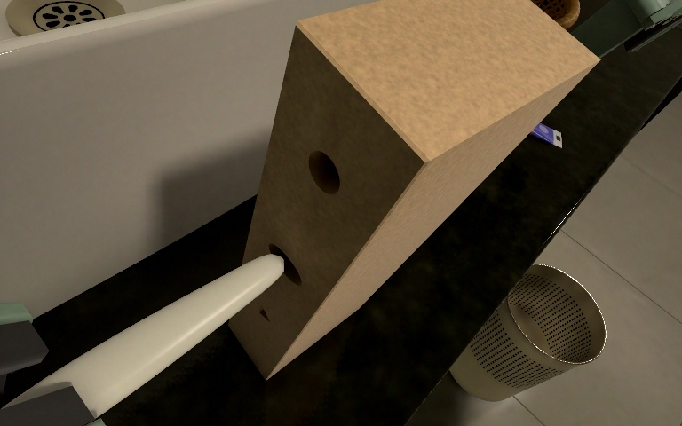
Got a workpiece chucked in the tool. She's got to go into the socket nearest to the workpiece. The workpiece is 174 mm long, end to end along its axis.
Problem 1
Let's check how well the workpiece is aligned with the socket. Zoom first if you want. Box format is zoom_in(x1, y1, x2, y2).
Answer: zoom_in(50, 130, 330, 410)
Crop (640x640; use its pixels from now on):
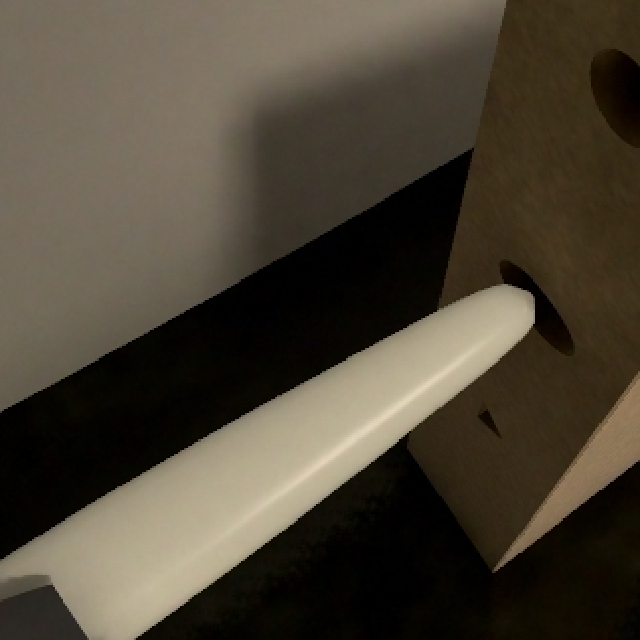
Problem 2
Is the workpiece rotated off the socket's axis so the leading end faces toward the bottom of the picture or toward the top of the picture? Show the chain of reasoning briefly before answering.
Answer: Leading end at (530, 295)
30 mm back along its center line: (271, 465)
If it were straight, that would be at (267, 455)
The difference has a component of 10.3 px toward the bottom of the picture
At about 10.78 px/mm, that's 10.3 / 10.78 = 1.0 mm
Its rear end leans asin(1.0 / 30) = 2° that way, so its leading end points toward the top of the picture
Answer: up
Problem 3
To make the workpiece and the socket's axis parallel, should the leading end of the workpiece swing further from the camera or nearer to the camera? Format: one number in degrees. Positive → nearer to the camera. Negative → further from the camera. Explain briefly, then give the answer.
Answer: If it were straight, the workpiece would be seen about 68° from end-on
It's seen about 73° from end-on
Its rear end leans 73 - 68 = 5° further from the camera, so its leading end points nearer to the camera
Answer: -5
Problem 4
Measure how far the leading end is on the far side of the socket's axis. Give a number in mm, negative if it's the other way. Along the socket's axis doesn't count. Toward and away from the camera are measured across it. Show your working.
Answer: Leading end at (530, 295), socket at (536, 307)
Gap along the axis ≈ 2.0 mm
Pushed straight in, it lands at (545, 286)
Its miss has a component of 19.0 px nearer to the camera
Scale that way ≈ 3.45 px/mm
Offset = 19.0 / 3.45 = 5.5 mm
Answer: -5.5
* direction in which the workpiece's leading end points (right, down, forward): [0.75, -0.48, 0.45]
